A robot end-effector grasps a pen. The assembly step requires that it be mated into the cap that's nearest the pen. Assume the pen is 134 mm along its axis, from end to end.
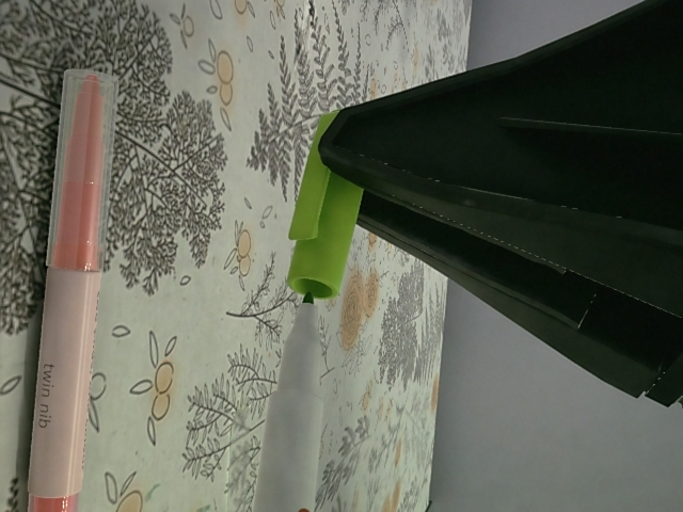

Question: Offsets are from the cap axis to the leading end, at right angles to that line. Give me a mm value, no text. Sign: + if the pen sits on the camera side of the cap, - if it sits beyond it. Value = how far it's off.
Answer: 1.5
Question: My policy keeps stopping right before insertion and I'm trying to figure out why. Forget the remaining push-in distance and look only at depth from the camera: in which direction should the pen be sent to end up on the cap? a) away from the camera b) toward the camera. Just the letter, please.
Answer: a
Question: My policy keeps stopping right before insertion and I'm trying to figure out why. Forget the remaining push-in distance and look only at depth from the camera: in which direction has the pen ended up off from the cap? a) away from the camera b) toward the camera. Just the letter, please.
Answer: b
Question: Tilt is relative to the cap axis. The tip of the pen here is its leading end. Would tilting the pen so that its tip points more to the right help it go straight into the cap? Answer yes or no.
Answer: yes
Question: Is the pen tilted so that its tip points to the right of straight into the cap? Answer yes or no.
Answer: no
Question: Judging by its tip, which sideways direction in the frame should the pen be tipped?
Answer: Right
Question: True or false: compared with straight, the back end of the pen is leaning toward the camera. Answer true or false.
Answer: true
